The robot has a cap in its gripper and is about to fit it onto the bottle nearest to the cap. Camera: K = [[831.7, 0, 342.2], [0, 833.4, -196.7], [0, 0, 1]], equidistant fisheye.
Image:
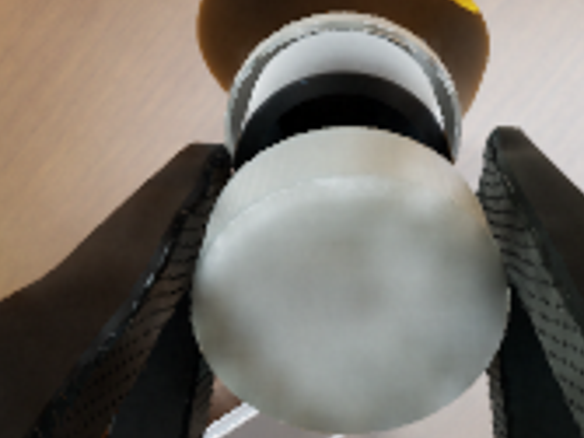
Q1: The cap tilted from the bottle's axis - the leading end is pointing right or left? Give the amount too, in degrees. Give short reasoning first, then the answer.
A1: Leading end at (347, 257)
10 mm back along its center line: (350, 300)
If it were straight, that would be at (348, 307)
The difference has a component of 1.7 px right
At about 10.43 px/mm, that's 1.7 / 10.43 = 0.2 mm
Its back end leans asin(0.2 / 10) = 1° that way, so its leading end points left
Answer: Left, 1 deg
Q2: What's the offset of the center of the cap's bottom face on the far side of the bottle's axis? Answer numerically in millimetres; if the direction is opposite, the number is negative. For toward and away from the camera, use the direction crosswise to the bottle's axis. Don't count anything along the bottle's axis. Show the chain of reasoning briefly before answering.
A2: Leading end at (347, 257), bottle at (342, 174)
Gap along the axis ≈ 6.5 mm
Pushed straight on, it lands at (347, 229)
Its miss has a component of 54.9 px to the far side
Scale that way ≈ 7.65 px/mm
Offset = 54.9 / 7.65 = 7.2 mm
Answer: +7.2
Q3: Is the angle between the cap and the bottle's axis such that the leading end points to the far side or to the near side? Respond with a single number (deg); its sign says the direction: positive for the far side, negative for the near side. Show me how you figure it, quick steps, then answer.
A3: If it were straight, the cap would be seen about 31° from end-on
It's seen about 26° from end-on
Its back end leans 31 - 26 = 5° to the near side, so its leading end points to the far side
Answer: +5
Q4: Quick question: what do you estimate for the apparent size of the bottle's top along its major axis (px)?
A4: 221 px
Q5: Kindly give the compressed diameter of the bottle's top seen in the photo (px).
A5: 193 px
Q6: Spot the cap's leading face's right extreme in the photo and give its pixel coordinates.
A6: (489, 251)
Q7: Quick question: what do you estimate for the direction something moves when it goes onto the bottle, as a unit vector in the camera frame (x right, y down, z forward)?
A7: [0.00, 0.01, 1.00]
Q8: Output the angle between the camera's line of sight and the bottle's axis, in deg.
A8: 25 deg
